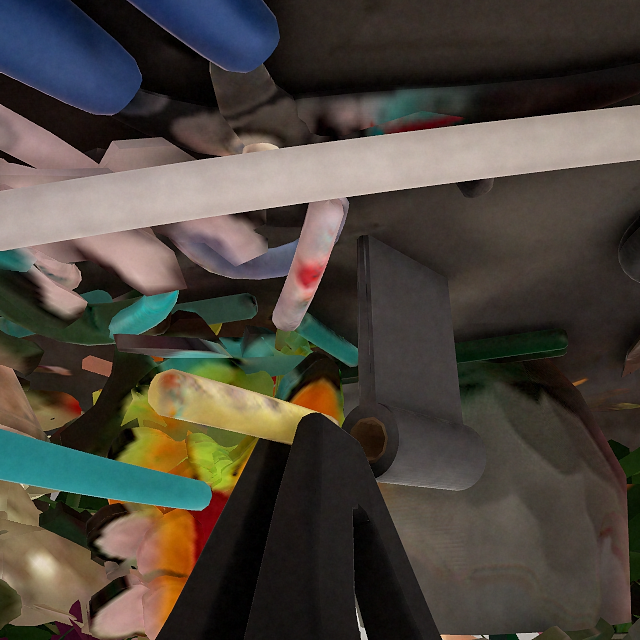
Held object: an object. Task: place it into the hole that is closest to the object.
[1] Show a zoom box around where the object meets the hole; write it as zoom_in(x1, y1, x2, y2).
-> zoom_in(210, 300, 470, 560)
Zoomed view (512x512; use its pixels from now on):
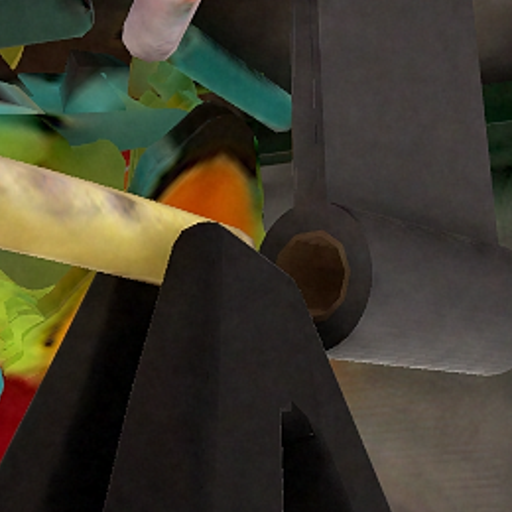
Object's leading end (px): (243,268)
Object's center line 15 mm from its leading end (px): (118,235)
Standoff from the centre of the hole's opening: 7.0 mm

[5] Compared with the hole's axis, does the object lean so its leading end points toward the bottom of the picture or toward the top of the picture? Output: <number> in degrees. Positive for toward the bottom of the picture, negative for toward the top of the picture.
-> 3

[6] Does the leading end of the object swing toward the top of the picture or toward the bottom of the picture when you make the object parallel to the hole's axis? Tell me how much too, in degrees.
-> 3 degrees up

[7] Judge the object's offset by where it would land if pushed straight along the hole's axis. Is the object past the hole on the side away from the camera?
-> Yes

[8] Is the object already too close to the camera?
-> No
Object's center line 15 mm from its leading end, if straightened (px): (118,246)
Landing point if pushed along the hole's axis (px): (293,277)
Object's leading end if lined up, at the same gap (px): (260,267)
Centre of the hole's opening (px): (310,276)
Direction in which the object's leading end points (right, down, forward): [0.67, 0.30, 0.67]

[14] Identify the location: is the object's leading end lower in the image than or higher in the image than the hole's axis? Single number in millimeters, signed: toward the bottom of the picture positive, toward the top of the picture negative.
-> 0.3

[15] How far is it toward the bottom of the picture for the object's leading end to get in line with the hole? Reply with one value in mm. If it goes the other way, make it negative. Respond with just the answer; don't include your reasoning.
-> -0.3
